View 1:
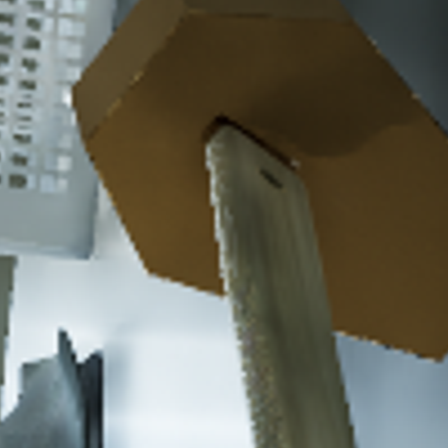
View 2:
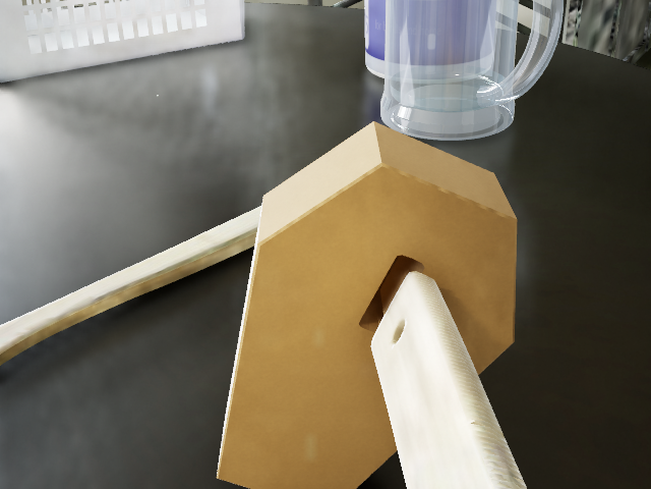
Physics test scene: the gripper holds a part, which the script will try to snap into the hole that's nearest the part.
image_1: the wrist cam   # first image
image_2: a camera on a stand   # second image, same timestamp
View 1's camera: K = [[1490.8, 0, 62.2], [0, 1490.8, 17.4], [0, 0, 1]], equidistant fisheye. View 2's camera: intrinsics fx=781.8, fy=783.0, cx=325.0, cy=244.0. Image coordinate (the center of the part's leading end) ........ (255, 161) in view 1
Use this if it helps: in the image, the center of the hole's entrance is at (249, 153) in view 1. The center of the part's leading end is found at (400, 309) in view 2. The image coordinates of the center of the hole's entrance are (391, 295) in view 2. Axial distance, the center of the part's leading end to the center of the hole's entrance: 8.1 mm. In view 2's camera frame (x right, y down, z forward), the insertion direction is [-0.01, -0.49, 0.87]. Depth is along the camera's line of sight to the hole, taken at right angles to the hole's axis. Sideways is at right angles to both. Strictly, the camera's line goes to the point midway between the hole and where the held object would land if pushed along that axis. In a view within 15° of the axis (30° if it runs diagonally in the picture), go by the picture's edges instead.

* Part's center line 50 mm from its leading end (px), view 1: (267, 263)
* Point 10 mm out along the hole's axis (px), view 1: (259, 172)
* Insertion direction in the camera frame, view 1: [-0.11, -0.36, 0.93]
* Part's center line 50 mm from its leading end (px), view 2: (430, 407)
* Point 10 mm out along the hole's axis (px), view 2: (394, 316)
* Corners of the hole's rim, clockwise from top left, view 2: (398, 253), (427, 264), (384, 336), (356, 326)
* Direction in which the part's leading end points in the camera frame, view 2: [-0.03, -0.31, 0.95]
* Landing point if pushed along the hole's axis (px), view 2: (398, 293)
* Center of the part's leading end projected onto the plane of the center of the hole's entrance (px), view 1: (248, 145)
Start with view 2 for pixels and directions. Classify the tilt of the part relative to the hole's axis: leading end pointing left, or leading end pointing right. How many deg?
Left, 3°
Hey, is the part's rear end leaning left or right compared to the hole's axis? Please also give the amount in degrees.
Right, 3°
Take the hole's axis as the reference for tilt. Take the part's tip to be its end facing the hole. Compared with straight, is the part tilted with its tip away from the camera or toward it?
It's tilted with its tip away from the camera.
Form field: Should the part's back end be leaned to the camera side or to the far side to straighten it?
The back end should be leaned 11° to the far side.
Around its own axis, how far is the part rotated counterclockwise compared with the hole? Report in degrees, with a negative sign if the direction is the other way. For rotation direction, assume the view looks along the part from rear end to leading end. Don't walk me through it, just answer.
-2
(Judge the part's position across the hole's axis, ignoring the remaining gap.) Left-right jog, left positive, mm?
2.0 mm
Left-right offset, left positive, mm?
-2.0 mm
